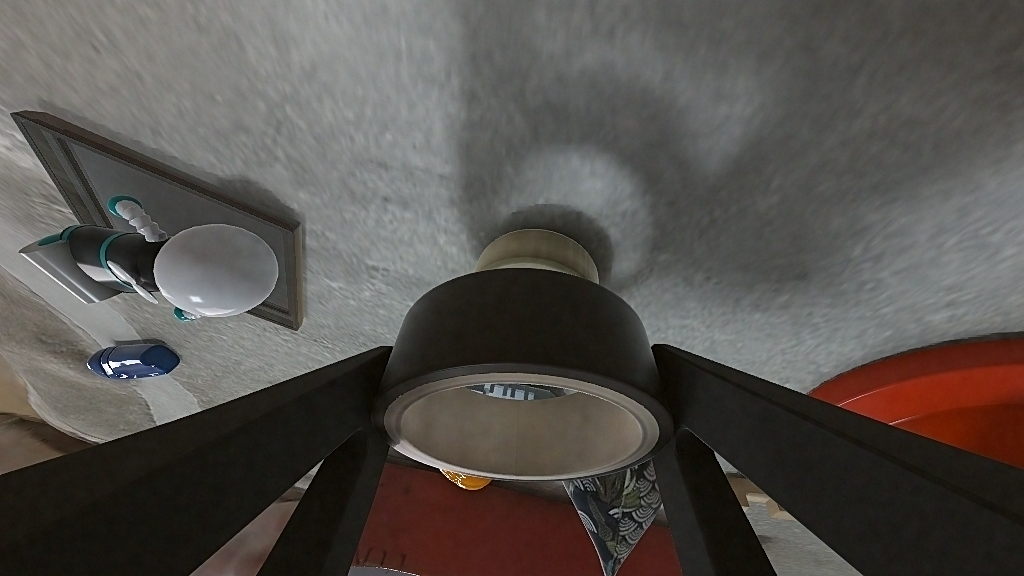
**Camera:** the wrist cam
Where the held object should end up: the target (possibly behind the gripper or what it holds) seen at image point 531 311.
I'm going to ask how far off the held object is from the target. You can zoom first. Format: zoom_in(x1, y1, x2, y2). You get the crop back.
zoom_in(320, 130, 670, 480)
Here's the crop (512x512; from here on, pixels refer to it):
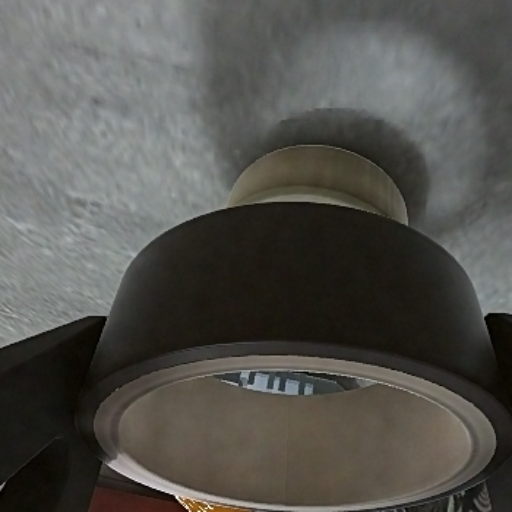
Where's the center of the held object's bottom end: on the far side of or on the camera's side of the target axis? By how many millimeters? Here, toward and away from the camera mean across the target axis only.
camera's side, 1.7 mm
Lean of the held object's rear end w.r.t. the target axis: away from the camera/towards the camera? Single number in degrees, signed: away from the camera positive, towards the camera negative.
1.5
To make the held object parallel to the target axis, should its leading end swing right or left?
right
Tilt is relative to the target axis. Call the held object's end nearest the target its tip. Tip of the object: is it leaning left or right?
Left.
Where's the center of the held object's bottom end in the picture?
(294, 329)
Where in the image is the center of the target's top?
(308, 265)
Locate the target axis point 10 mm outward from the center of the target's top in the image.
(301, 314)
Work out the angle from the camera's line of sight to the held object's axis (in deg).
56.9°
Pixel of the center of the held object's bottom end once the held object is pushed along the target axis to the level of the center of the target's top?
(306, 258)
